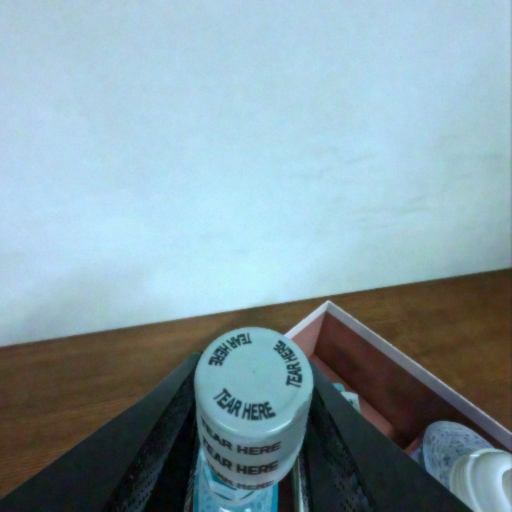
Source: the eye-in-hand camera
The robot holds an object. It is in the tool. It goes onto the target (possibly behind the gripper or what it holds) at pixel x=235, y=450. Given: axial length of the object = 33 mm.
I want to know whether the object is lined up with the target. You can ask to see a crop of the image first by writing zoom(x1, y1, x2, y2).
zoom(140, 322, 330, 512)
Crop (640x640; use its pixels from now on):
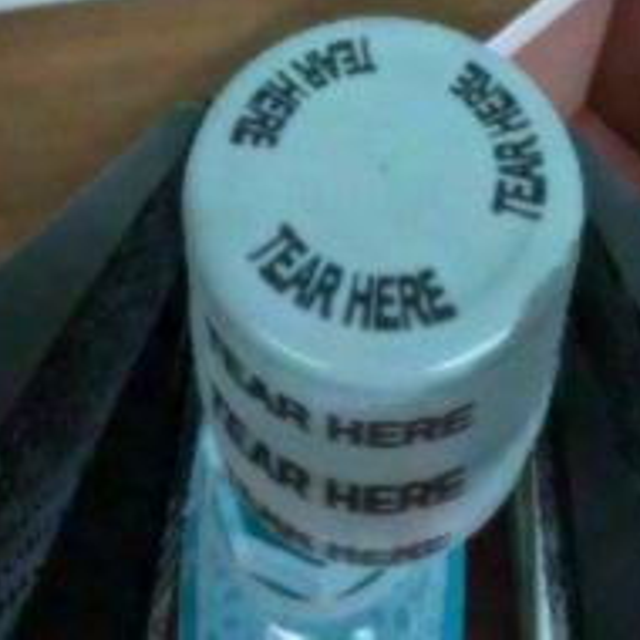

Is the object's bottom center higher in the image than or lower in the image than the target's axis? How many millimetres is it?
lower, 0.2 mm

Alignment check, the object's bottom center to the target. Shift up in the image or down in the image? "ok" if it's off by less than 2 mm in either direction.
ok

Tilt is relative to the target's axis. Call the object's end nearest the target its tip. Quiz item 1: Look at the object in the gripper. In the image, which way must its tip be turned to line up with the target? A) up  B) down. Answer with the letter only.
A

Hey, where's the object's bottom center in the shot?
[374, 364]

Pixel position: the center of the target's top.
[320, 433]

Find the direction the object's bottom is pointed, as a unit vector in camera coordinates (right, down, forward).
[-0.04, 0.84, 0.55]

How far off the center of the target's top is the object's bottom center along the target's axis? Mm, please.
Hard to tell from nearly end-on: roughly 16 to 29 mm. A look from the side would settle it.

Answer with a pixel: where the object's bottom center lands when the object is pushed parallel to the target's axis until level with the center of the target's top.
[371, 435]

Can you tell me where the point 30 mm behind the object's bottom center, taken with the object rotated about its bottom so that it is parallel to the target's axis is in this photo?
[378, 229]
